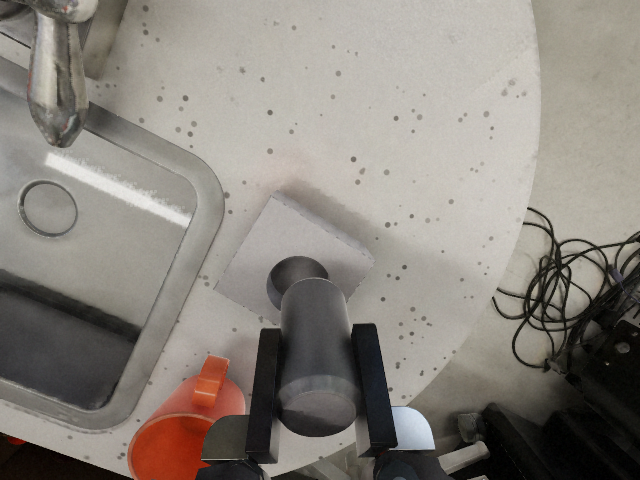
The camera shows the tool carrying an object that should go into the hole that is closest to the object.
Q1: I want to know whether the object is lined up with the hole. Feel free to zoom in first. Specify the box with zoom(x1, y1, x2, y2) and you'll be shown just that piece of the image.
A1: zoom(170, 190, 460, 480)
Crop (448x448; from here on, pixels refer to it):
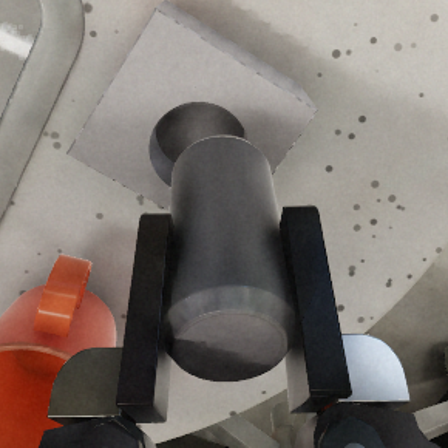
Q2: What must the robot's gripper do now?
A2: Tilt the object's rear end 15.7 degrees toward the camera, pivoting on its leading end. Move the object 6.6 mm left and 1.7 mm toward the camera. Then slide it straight in.
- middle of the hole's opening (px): (198, 149)
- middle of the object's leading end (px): (221, 167)
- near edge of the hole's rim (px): (198, 101)
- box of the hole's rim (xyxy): [148, 101, 248, 195]
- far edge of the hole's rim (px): (199, 195)
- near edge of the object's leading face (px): (221, 132)
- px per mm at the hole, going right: 3.3
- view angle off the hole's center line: 21.3 degrees
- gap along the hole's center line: 10.2 mm
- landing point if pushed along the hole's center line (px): (220, 154)
